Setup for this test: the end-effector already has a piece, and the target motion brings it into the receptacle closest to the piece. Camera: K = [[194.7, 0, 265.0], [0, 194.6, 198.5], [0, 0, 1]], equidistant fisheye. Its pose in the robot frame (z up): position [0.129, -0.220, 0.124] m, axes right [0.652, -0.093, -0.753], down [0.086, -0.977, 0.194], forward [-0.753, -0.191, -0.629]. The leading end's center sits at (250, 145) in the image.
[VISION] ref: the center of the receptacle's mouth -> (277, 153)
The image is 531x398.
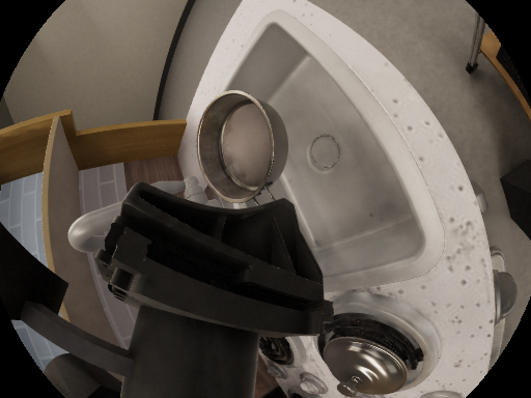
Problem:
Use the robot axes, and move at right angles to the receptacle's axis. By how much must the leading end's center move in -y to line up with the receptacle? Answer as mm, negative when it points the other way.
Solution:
10.1
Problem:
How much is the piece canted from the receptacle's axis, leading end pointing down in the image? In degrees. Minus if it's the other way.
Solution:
-1
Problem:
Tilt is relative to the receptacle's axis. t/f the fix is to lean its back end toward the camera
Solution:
false
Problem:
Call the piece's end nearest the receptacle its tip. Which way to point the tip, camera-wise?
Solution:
Toward the camera.
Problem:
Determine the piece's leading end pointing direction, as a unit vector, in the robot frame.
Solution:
[-0.18, 0.04, -0.98]
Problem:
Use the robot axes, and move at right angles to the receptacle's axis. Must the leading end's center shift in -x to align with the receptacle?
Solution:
no
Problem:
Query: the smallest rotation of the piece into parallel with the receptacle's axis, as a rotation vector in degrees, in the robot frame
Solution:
[-2, -10, 0]
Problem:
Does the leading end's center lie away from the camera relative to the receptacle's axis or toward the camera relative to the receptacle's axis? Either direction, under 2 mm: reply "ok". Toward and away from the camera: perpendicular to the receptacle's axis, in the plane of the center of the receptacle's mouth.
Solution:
away
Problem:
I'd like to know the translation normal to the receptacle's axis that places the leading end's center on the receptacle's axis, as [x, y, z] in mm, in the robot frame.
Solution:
[25.6, -10.1, 0.0]
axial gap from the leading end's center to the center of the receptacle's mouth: 9.3 mm
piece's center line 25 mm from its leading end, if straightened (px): (227, 146)
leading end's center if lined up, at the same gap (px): (269, 153)
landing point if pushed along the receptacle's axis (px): (258, 145)
